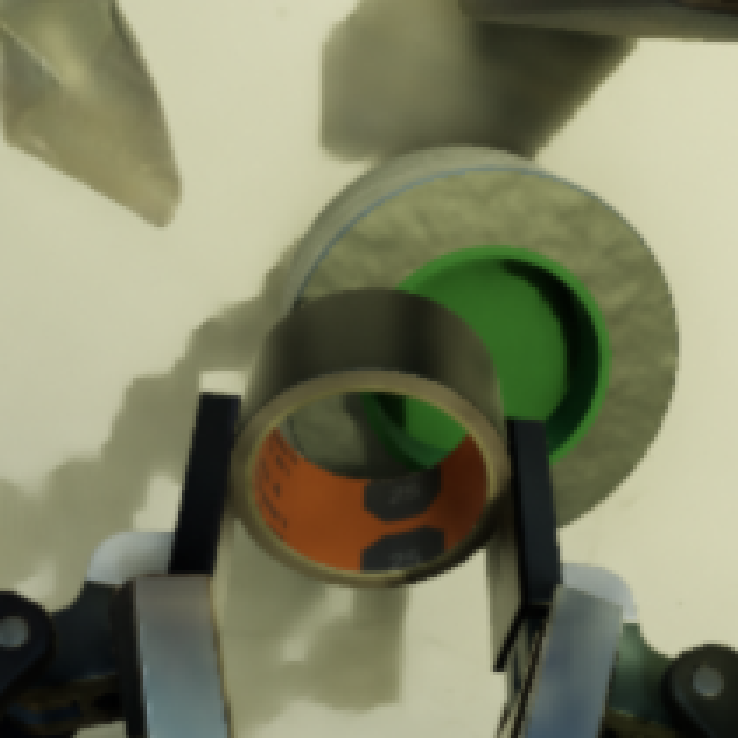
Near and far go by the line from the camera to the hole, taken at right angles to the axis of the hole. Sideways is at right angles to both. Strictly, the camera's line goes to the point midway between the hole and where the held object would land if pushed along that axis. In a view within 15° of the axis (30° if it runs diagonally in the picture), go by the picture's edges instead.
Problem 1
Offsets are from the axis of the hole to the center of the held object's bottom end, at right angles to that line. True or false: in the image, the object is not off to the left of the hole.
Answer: False
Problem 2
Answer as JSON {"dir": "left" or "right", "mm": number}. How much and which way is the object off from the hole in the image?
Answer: {"dir": "left", "mm": 22.9}
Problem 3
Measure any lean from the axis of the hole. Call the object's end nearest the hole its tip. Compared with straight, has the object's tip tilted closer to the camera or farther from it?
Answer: Closer to the camera.
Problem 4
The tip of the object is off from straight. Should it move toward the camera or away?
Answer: away
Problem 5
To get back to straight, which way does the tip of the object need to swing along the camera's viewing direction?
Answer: Away from the camera
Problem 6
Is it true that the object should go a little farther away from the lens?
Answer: Yes
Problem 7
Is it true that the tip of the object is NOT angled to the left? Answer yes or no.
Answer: yes
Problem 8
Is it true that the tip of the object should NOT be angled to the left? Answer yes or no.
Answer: no
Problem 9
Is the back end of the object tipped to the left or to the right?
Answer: left
